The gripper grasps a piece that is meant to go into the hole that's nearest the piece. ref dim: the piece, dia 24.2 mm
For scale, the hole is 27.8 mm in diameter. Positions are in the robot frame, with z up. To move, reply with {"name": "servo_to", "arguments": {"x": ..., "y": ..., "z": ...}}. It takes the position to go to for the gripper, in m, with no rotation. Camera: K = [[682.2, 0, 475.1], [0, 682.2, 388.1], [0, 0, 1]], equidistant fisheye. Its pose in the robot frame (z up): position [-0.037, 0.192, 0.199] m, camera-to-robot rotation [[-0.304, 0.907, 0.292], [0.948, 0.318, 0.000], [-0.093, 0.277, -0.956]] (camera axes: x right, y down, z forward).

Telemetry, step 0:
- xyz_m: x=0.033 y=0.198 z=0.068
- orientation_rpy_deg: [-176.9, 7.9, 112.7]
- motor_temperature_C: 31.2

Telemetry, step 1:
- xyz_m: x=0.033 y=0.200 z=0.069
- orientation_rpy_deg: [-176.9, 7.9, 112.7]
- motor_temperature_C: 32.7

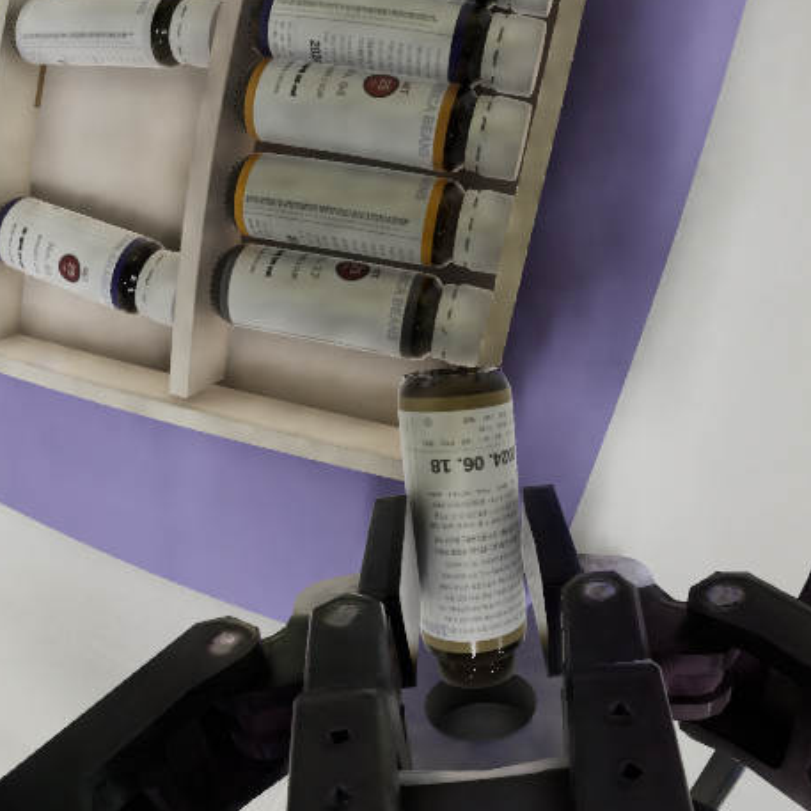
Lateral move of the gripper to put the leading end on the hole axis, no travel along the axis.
{"name": "servo_to", "arguments": {"x": 0.033, "y": 0.200, "z": 0.067}}
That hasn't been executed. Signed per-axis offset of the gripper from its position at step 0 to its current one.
x=0.000 y=0.002 z=0.001
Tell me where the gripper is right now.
x=0.033 y=0.200 z=0.069
